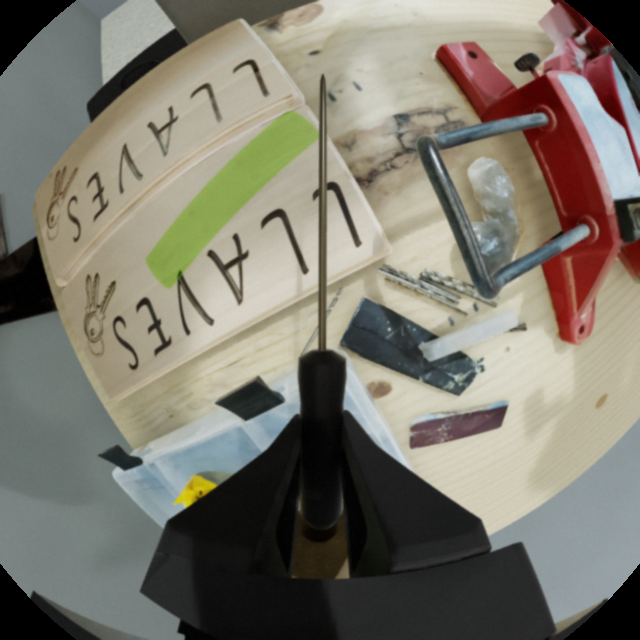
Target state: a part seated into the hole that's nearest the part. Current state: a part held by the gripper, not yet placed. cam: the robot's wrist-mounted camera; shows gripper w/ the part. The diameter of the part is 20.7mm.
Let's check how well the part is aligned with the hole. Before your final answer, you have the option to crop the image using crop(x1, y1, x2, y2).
crop(210, 350, 460, 600)
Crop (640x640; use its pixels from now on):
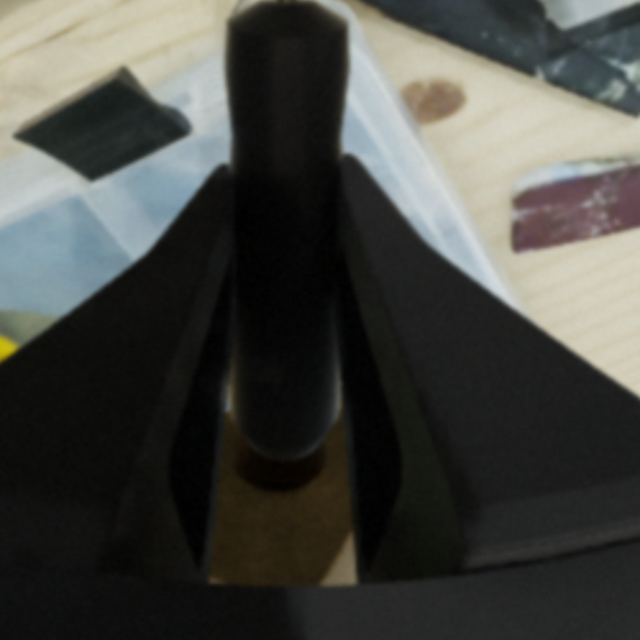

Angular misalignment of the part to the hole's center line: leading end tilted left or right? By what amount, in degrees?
left, 1°

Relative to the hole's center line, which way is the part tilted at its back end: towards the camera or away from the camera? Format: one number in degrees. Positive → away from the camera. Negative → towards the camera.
5

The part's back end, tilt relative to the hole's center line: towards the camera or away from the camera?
away

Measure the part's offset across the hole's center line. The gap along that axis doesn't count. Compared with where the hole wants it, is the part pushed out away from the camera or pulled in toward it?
Pulled in

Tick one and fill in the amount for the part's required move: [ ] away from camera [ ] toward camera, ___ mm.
Away from camera, 11.1 mm

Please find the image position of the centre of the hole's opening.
(278, 454)

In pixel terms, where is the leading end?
(284, 435)

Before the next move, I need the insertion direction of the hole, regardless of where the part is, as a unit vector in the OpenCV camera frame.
[0.02, 0.98, 0.21]

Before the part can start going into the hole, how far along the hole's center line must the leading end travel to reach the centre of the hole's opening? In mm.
22.8 mm

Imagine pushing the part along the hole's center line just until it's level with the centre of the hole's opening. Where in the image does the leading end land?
(286, 491)

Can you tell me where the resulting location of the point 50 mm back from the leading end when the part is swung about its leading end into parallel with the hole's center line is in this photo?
(277, 251)

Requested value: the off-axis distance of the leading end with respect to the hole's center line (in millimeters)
11.2 mm
